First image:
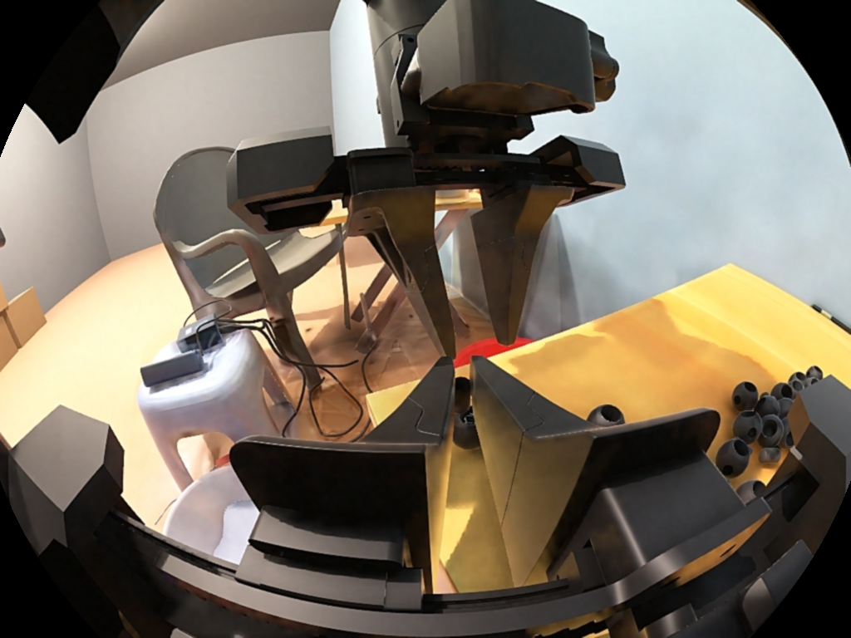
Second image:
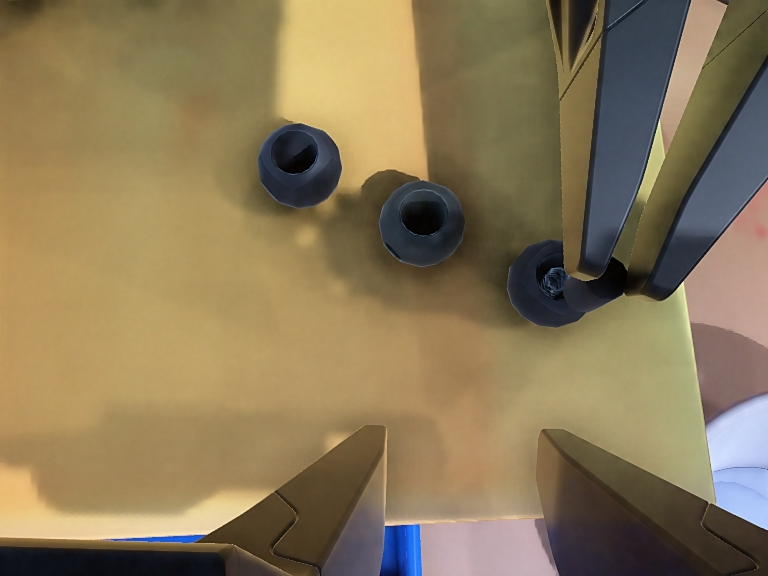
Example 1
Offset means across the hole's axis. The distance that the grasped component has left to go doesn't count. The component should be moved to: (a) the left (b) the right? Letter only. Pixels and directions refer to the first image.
b
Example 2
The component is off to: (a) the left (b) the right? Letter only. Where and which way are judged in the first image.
a
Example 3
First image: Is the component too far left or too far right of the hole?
left
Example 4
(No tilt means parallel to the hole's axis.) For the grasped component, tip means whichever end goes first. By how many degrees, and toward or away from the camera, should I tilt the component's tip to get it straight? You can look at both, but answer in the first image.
2 degrees, toward the camera.
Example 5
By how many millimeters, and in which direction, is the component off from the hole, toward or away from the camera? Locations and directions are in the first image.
1.8 mm away from the camera
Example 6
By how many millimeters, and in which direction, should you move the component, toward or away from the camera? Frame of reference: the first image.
1.8 mm toward the camera
